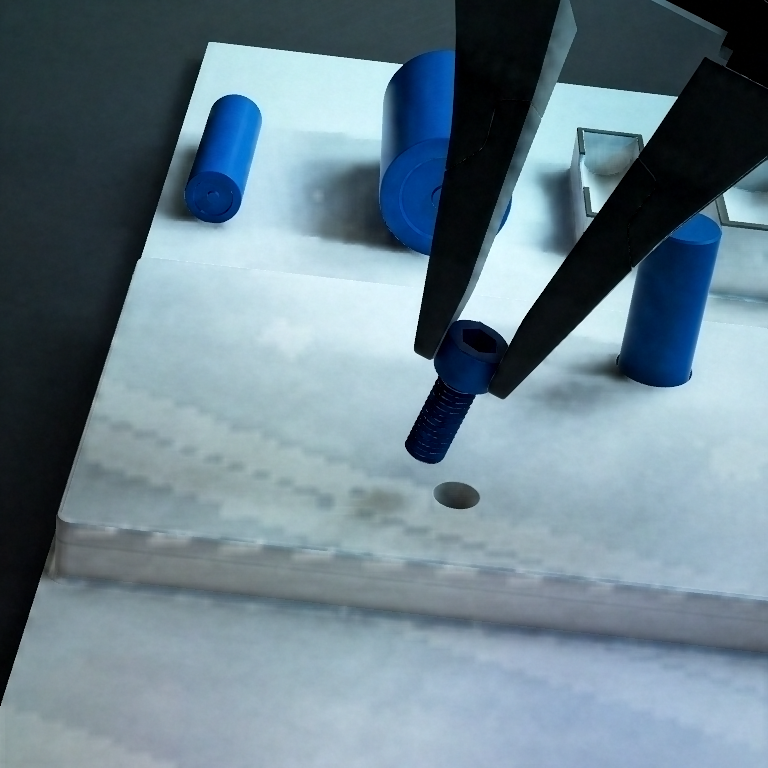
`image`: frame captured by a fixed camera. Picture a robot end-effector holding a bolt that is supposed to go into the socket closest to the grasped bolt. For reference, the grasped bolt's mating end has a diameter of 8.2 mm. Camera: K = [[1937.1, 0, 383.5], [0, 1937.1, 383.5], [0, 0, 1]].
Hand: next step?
Tilt the bolt's back end 15° left and 4° to the far side, pivoting on its bottom. Move the bolt 0.75 cm right and 0.17 cm to the near side. Then slide it straight in.
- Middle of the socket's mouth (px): [456, 494]
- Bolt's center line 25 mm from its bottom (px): [473, 355]
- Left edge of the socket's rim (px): [433, 491]
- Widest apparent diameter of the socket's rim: 46 px
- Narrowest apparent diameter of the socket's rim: 26 px
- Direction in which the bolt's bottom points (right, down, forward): [-0.36, 0.74, 0.57]
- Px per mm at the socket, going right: 5.1
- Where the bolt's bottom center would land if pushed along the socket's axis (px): [419, 484]
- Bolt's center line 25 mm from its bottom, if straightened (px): [439, 341]
